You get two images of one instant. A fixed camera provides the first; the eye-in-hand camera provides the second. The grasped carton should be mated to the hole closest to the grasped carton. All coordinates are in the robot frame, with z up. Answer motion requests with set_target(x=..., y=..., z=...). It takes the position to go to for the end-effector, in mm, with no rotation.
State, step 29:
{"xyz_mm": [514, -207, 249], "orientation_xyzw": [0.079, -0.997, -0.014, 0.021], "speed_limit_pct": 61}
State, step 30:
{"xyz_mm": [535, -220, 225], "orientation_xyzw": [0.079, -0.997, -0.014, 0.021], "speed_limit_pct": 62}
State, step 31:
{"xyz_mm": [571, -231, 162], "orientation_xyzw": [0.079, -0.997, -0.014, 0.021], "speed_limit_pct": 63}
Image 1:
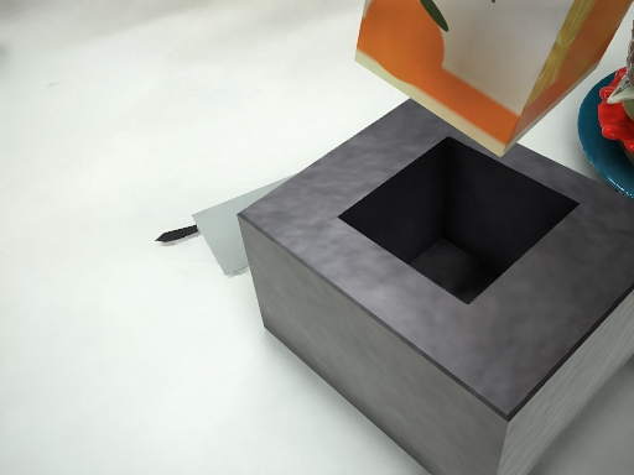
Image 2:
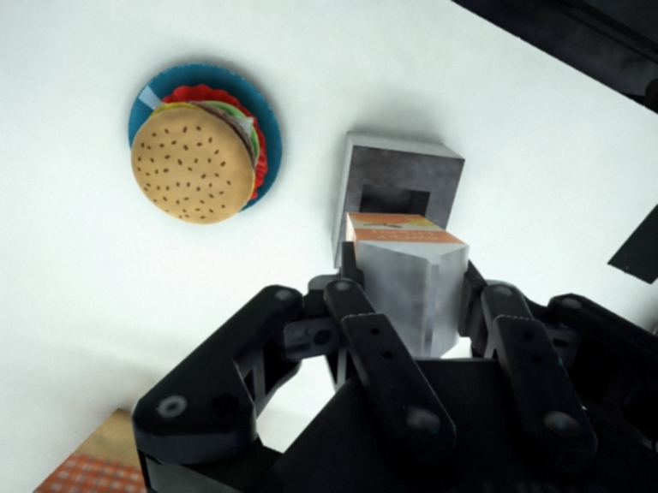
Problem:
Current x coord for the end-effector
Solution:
571 mm
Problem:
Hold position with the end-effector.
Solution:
set_target(x=571, y=-231, z=162)
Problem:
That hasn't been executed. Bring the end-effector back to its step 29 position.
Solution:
set_target(x=514, y=-207, z=249)
